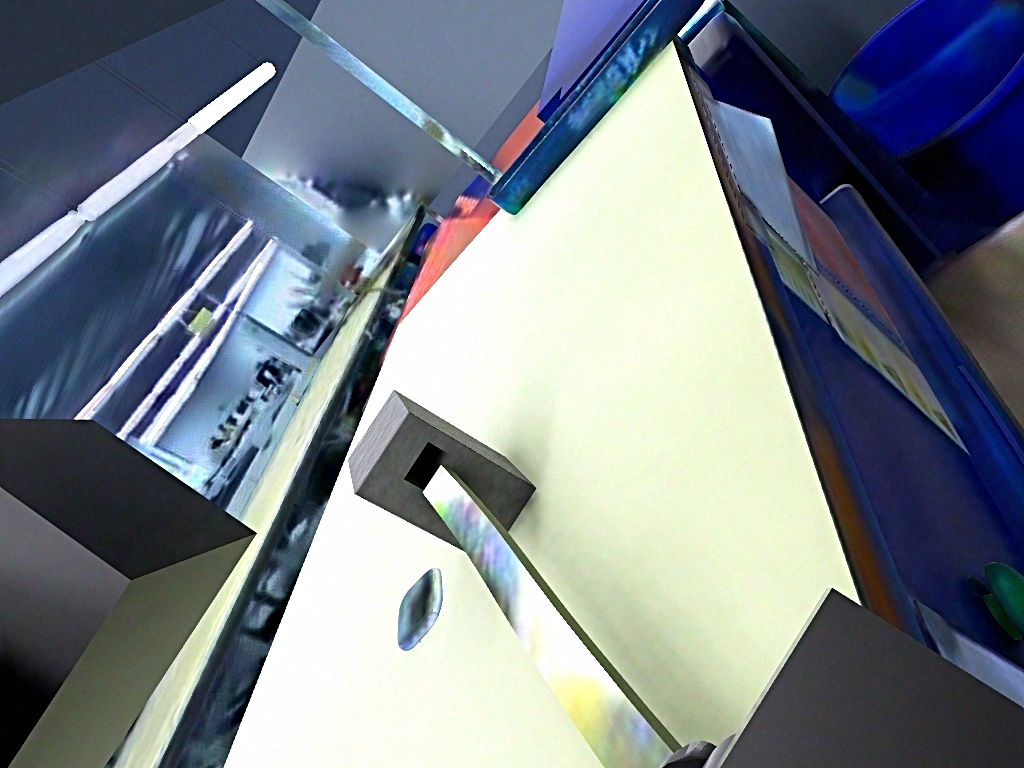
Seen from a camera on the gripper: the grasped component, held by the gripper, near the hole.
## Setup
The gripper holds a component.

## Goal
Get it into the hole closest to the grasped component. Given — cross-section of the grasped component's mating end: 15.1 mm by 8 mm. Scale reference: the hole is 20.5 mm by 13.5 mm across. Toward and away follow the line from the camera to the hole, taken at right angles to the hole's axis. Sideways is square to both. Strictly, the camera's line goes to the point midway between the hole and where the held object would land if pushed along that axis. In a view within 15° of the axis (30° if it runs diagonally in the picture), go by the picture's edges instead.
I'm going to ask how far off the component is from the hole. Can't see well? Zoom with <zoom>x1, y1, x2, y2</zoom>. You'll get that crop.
<zoom>380, 410, 500, 530</zoom>
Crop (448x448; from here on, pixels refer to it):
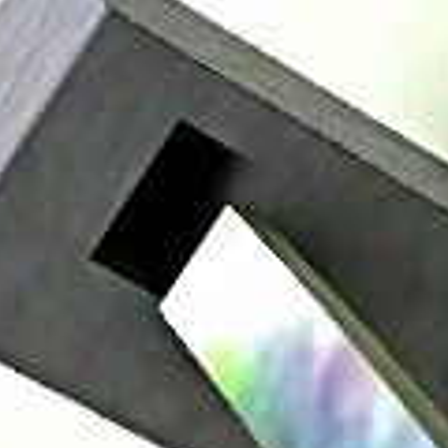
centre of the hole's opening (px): (179, 214)
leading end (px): (218, 270)
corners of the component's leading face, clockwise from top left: (228, 204), (278, 233), (209, 335), (158, 307)
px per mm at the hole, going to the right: 8.2
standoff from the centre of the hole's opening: 7 mm
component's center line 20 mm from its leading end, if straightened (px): (252, 327)
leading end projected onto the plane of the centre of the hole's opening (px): (207, 250)
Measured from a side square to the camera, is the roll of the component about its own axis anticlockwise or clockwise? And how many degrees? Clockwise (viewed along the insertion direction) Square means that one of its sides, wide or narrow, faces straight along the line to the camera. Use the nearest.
anticlockwise, 18°
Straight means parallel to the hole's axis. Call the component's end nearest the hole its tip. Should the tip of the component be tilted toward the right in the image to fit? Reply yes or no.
yes
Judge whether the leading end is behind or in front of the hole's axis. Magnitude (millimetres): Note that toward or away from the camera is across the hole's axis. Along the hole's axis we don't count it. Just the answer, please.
behind, 6 mm
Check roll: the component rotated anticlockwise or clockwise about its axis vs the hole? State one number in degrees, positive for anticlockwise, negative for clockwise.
-2
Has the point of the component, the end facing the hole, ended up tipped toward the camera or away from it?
Toward the camera
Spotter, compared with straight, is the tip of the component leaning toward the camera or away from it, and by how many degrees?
Toward the camera, 6°
